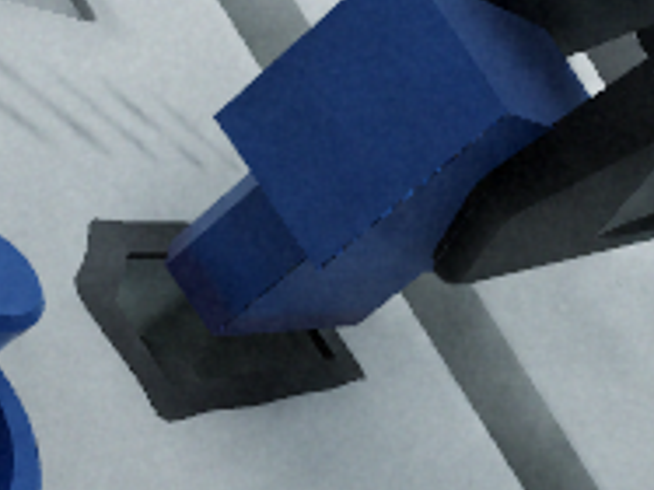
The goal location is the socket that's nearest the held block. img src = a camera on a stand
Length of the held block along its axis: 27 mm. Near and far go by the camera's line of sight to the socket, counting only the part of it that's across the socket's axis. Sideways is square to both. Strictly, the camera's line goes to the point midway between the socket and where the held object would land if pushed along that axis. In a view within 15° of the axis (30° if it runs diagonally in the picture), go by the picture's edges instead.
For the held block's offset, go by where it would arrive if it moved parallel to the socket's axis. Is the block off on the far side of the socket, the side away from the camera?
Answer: Yes
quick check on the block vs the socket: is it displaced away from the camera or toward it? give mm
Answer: away from the camera, 3.1 mm
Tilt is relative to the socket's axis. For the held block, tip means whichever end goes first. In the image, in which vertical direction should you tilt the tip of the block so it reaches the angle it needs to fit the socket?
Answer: Up
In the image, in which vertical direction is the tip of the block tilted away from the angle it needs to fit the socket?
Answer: Down
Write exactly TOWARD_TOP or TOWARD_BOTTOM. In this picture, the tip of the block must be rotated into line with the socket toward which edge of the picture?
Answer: TOWARD_TOP
